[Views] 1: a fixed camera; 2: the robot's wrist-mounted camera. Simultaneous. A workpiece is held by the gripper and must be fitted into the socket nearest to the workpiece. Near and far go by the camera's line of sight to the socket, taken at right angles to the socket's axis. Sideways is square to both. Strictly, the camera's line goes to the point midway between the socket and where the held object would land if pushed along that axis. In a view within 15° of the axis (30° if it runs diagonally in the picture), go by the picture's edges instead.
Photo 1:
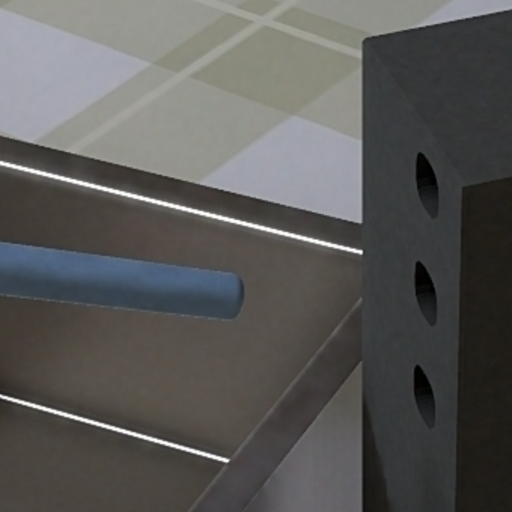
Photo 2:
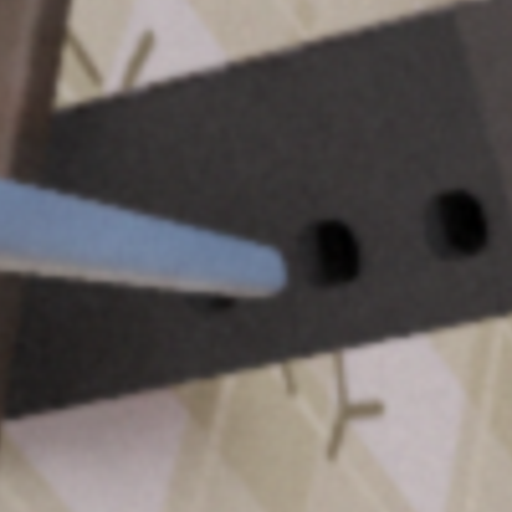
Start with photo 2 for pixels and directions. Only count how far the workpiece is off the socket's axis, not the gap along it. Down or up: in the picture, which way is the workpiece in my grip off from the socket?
up
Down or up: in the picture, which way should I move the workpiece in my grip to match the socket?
down
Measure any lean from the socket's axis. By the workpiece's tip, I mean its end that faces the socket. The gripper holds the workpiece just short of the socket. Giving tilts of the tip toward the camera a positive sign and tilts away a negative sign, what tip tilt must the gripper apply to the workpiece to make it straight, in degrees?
+16°
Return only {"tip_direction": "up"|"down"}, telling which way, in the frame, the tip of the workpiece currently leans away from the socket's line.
{"tip_direction": "down"}
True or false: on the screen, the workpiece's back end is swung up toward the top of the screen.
True
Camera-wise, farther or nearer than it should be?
Nearer
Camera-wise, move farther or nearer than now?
Farther
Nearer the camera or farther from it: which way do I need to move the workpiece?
Farther from it.
